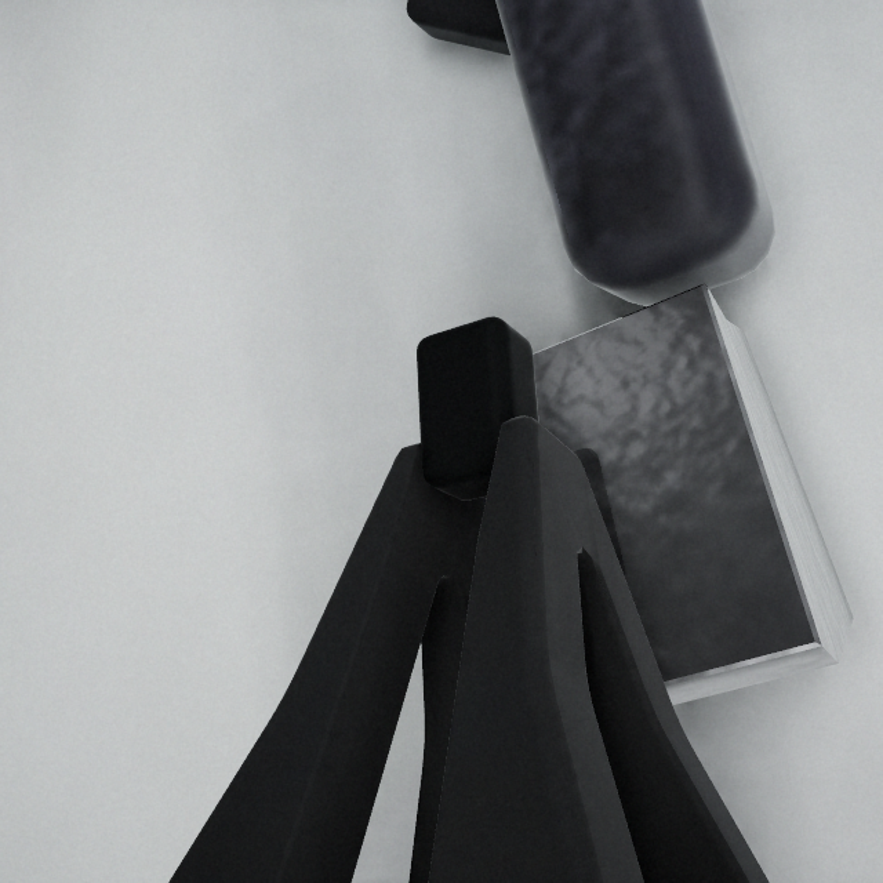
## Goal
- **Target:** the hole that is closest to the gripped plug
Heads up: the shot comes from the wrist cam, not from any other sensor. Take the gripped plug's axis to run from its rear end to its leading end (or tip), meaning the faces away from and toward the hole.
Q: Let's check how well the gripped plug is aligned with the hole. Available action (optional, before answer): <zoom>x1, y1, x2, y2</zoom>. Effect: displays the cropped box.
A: <zoom>380, 290, 850, 760</zoom>
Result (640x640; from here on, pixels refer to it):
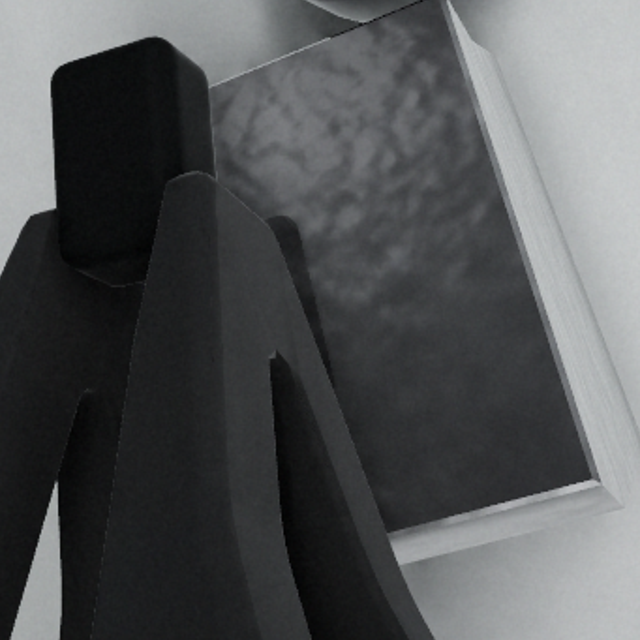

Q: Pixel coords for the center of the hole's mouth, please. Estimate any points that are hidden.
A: (250,322)

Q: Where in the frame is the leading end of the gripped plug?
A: (162,180)

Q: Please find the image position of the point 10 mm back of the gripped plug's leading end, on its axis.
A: (106,145)

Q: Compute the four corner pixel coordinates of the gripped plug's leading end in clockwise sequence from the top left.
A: (99,101), (213,67), (231,268), (110,294)

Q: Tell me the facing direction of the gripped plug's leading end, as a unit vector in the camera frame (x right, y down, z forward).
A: [0.51, 0.28, 0.82]

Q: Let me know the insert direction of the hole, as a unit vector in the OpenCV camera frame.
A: [0.48, 0.35, 0.80]

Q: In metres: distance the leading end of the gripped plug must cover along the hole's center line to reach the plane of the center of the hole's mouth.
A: 0.0297 m

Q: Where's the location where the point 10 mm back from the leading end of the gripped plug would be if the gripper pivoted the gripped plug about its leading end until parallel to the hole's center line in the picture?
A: (109,136)

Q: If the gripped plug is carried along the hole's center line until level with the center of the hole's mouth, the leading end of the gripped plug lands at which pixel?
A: (284,283)

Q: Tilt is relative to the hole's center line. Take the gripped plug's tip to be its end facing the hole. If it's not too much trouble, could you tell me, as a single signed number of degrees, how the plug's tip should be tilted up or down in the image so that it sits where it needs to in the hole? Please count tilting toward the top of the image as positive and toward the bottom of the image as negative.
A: -4°

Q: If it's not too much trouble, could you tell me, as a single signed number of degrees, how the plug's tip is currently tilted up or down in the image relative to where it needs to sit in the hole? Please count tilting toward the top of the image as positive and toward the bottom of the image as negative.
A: +4°

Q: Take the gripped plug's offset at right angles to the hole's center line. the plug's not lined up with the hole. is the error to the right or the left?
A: to the right

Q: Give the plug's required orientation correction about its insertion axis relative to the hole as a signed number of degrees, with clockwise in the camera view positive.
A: -8°

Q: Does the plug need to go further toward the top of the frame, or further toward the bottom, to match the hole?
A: Further toward the bottom

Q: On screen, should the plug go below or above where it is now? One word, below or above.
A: below
